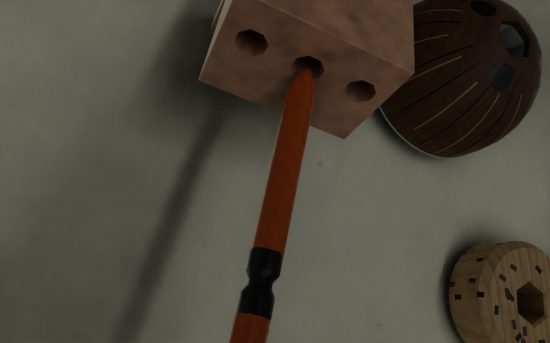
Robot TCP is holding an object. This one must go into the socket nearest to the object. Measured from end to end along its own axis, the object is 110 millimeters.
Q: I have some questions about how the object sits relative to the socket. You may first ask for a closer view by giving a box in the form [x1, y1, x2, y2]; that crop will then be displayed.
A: [220, 20, 390, 190]
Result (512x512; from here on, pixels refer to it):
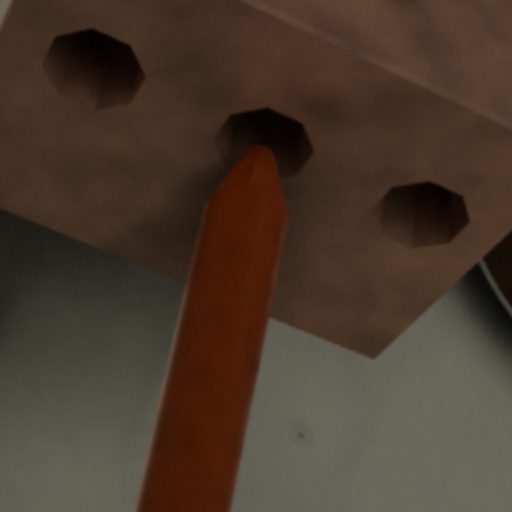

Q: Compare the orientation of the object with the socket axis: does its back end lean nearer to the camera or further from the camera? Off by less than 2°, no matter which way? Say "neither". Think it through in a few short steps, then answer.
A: If it were straight, the object would be seen about 45° from end-on
It's seen about 50° from end-on
Its back end leans 50 - 45 = 5° further from the camera, so its leading end points nearer to the camera
Answer: Further

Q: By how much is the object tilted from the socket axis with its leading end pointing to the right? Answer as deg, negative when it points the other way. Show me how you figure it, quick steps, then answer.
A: Leading end at (258, 154)
30 mm back along its center line: (191, 464)
If it were straight, that would be at (212, 447)
The difference has a component of 17.7 px to the left
At about 13.57 px/mm, that's 17.7 / 13.57 = 1.3 mm
Its back end leans asin(1.3 / 30) = 2° that way, so its leading end points to the right
Answer: 2

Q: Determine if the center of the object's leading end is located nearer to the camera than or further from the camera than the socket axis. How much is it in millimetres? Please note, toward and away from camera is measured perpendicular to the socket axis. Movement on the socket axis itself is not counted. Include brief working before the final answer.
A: Leading end at (258, 154), socket at (263, 146)
Gap along the axis ≈ 0.4 mm
Pushed straight in, it lands at (259, 151)
Its miss has a component of 5.9 px further from the camera
Scale that way ≈ 8.62 px/mm
Offset = 5.9 / 8.62 = 0.7 mm
Answer: 0.7 mm further
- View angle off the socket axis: 44°
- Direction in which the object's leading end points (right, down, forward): [0.20, -0.88, 0.44]
